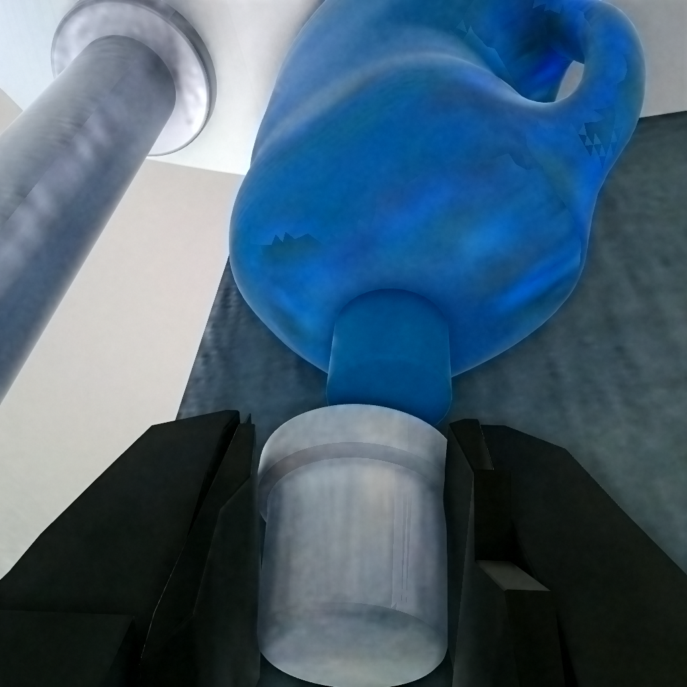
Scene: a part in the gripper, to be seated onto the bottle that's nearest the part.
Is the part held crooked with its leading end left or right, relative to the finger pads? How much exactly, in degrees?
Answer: Right, 1°
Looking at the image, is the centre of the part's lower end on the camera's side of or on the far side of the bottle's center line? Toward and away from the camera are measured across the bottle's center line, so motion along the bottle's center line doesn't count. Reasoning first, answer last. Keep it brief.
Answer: Leading end at [359, 468], bottle at [388, 400]
Gap along the axis ≈ 3.3 mm
Pushed straight on, it lands at [360, 448]
Its miss has a component of 49.4 px away from the camera
Scale that way ≈ 5.05 px/mm
Offset = 49.4 / 5.05 = 9.8 mm
Final answer: Far side
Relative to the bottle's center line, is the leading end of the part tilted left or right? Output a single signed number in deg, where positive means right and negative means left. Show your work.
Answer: Leading end at [359, 468]
20 mm back along its center line: [351, 620]
If it were straight, that would be at [347, 621]
The difference has a component of 3.9 px right
At about 9.35 px/mm, that's 3.9 / 9.35 = 0.4 mm
Its rear end leans asin(0.4 / 20) = 1° that way, so its leading end points left
Final answer: -1
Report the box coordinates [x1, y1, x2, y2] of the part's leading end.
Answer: [261, 401, 458, 523]
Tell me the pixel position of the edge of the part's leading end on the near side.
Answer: [361, 401]
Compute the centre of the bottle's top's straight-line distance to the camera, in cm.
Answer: 8.2 cm
